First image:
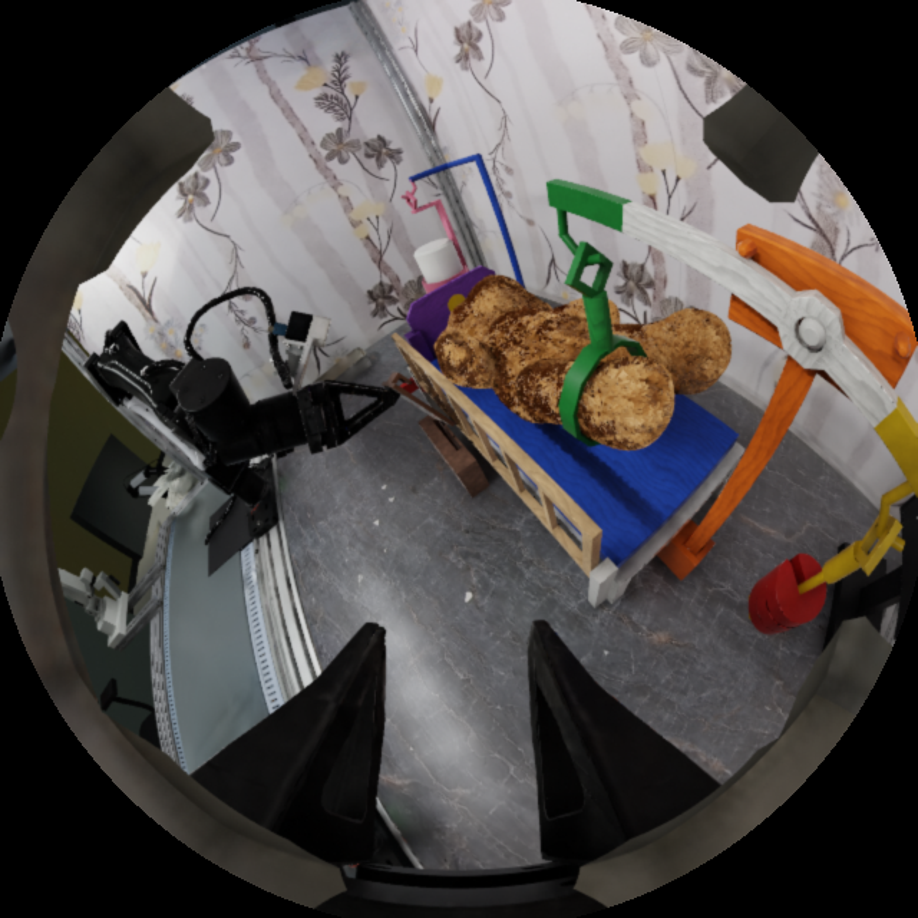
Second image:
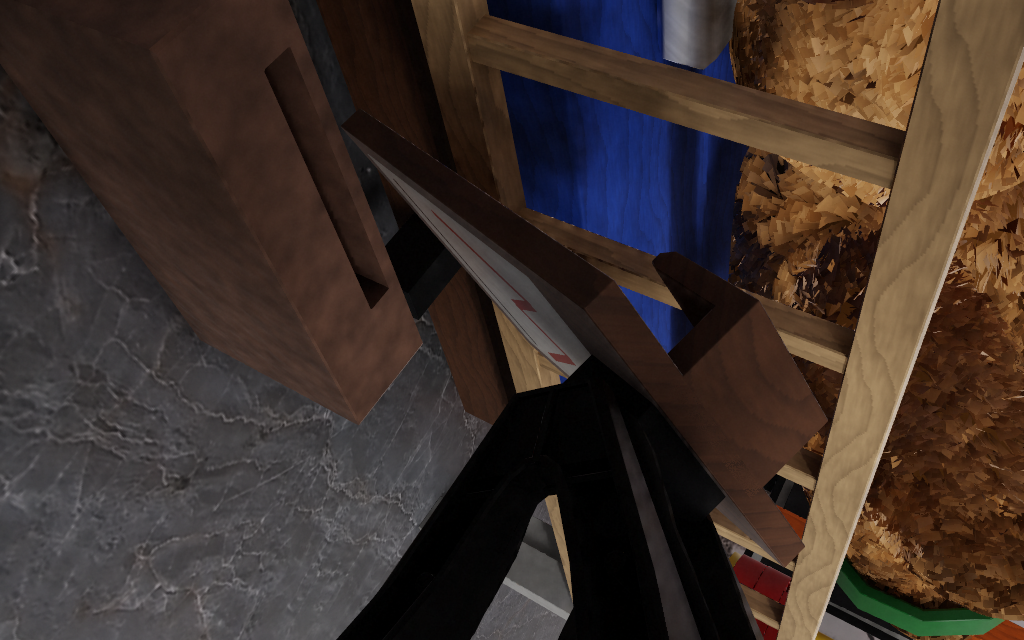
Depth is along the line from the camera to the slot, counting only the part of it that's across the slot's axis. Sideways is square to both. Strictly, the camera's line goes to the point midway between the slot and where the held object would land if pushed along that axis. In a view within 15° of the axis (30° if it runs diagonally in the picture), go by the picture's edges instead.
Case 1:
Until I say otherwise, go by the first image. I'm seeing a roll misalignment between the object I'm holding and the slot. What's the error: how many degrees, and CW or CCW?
11° CCW

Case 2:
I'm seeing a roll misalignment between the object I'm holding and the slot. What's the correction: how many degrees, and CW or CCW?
11° CW

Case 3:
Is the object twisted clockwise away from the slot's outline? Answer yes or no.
No

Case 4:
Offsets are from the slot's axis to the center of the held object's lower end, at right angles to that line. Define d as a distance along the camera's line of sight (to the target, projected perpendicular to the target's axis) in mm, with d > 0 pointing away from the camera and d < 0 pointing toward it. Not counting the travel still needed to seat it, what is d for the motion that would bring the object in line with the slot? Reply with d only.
5

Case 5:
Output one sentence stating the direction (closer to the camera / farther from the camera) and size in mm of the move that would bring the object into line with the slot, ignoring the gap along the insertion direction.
Move it 5 mm farther from the camera.

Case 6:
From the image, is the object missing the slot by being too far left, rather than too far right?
No

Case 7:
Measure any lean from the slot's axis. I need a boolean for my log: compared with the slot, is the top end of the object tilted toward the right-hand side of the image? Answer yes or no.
no

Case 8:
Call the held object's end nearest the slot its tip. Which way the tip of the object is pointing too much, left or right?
It points too much to the right.

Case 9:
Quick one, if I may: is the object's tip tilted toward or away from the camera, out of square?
Toward

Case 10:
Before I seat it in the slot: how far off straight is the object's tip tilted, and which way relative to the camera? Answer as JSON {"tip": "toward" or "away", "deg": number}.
{"tip": "toward", "deg": 17}
